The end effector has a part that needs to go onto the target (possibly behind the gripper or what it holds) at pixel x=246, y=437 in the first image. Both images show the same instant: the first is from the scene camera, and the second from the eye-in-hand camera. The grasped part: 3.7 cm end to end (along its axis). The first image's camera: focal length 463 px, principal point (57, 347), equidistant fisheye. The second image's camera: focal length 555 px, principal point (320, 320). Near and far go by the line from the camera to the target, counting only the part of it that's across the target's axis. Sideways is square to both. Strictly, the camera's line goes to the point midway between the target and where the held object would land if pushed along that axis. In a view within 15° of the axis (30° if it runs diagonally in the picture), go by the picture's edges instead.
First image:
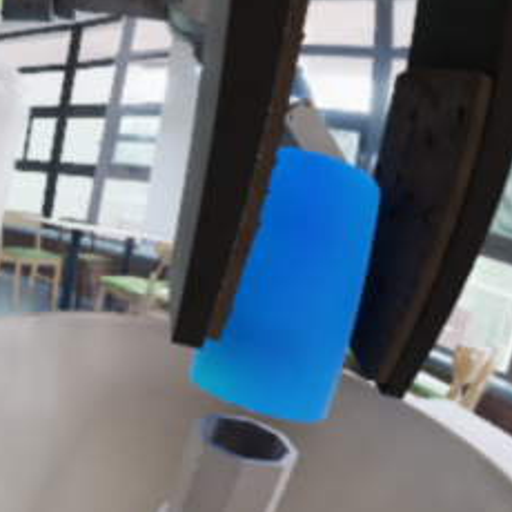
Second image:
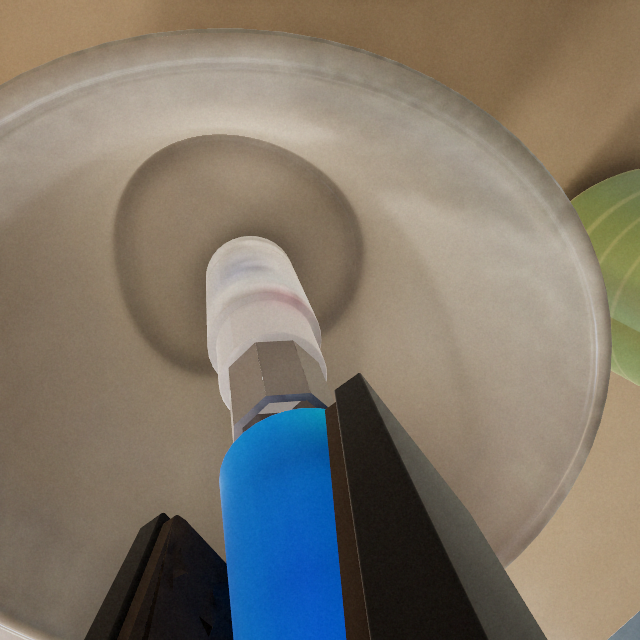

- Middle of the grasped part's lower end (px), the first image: (257, 394)
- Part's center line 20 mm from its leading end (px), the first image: (289, 274)
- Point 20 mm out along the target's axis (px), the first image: (281, 324)
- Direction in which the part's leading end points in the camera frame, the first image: [-0.20, 0.96, 0.21]
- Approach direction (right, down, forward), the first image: [-0.16, 0.94, 0.30]
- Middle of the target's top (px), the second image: (287, 439)
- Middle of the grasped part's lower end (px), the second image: (298, 469)
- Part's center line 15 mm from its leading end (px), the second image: (319, 550)
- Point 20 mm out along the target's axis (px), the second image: (308, 528)
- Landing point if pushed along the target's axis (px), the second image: (290, 438)
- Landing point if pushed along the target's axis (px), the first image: (243, 437)

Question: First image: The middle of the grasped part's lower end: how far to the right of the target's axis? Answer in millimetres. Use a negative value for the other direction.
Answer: -1

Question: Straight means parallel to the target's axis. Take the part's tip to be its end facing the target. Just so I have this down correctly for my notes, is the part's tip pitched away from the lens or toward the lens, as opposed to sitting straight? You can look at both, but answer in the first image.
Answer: Toward

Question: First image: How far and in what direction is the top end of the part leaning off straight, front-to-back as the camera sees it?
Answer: 5° away from the camera

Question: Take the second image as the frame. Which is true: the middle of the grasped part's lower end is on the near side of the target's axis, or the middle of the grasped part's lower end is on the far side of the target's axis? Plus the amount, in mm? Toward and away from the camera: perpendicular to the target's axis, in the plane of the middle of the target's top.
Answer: 0 mm

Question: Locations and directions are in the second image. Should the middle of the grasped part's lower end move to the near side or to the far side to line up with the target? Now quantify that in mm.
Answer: 0 mm
